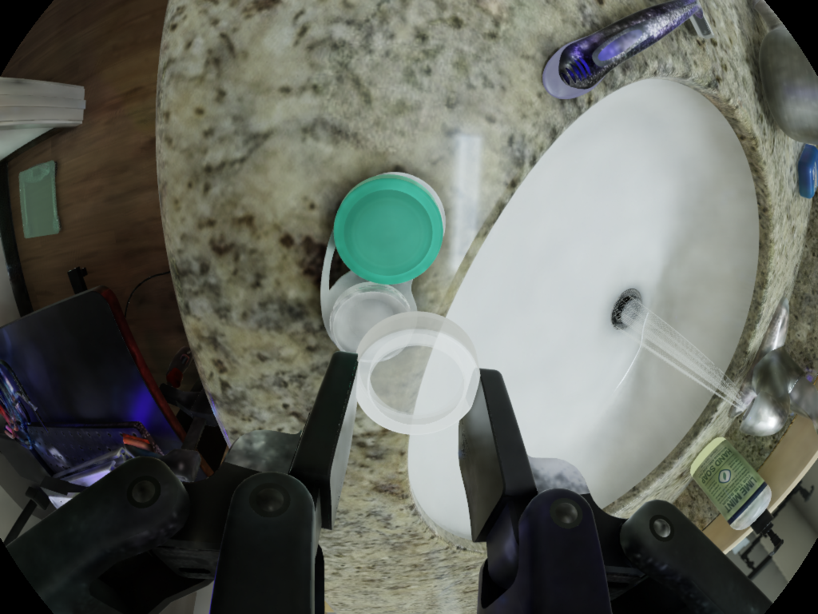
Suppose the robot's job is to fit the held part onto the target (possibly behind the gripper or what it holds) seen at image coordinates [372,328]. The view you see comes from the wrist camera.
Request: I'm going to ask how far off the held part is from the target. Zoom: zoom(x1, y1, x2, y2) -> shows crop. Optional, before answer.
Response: zoom(220, 260, 500, 540)
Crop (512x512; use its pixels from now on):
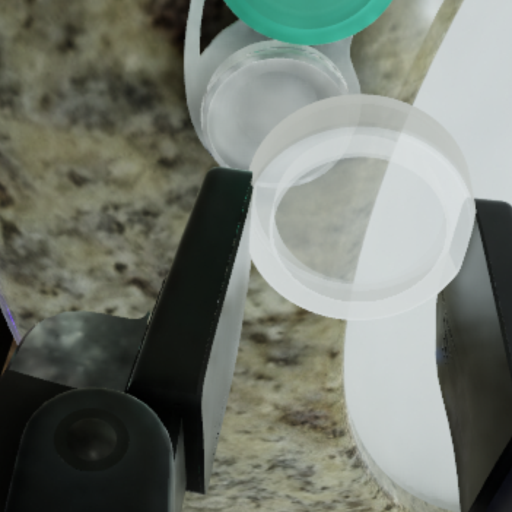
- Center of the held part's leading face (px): (358, 200)
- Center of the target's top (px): (278, 124)
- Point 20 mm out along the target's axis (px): (284, 190)

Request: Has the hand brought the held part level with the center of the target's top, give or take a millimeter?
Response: No
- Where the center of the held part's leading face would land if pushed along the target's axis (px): (335, 119)
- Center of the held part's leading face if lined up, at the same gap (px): (286, 208)

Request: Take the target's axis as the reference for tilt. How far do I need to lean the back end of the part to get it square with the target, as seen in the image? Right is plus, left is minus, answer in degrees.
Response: 8°

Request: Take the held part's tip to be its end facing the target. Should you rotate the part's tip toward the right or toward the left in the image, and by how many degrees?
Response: Toward the left, 8°

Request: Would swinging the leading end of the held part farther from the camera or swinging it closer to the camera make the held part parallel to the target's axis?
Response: Closer

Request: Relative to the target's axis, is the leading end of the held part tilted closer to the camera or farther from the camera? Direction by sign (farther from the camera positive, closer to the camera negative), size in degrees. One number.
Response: +7

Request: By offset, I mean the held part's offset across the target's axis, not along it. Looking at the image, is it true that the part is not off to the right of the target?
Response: No
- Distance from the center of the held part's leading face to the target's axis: 10.1 mm
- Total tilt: 10°
